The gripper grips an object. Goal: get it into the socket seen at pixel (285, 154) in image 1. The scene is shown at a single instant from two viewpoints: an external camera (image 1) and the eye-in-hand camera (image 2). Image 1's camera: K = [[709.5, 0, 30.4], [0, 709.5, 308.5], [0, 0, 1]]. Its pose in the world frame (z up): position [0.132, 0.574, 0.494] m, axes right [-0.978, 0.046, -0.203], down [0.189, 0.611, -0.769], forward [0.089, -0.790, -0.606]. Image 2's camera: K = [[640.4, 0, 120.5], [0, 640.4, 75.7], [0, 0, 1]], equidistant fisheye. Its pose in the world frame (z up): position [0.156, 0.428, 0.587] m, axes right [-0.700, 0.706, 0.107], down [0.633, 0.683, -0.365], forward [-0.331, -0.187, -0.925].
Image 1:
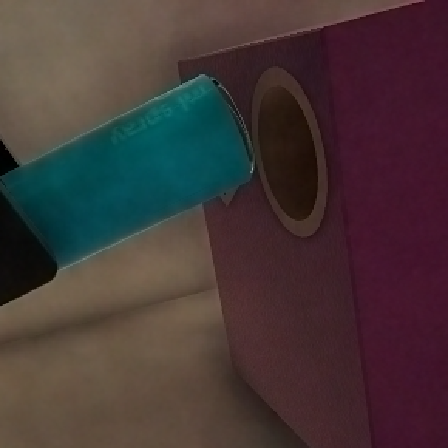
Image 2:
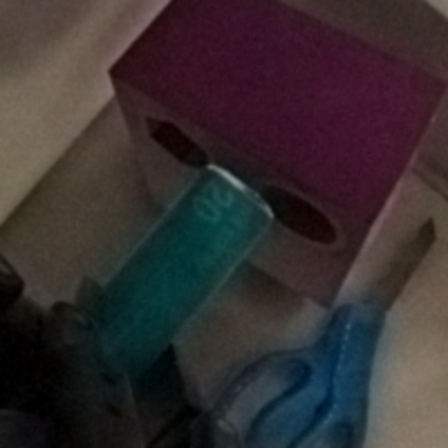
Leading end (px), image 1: (234, 124)
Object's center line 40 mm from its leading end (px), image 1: (56, 211)
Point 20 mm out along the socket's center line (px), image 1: (180, 182)
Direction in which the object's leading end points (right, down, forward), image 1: [0.89, -0.42, -0.16]
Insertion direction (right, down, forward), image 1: [0.97, -0.25, 0.00]
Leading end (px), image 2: (242, 187)
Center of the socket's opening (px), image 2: (296, 215)
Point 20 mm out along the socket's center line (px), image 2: (255, 276)
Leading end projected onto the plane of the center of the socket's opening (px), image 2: (249, 178)
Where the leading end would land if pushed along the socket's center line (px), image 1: (250, 119)
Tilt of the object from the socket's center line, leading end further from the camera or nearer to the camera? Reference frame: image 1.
Nearer
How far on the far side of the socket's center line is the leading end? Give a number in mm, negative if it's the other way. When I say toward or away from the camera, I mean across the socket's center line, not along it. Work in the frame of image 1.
14
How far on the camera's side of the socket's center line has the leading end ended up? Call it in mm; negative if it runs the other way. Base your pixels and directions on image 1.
-14
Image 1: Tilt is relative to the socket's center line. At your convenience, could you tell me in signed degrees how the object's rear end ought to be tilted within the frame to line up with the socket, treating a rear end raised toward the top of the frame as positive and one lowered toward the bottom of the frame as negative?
+11.5°
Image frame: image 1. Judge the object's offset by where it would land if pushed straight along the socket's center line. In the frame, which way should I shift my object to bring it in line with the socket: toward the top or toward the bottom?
bottom
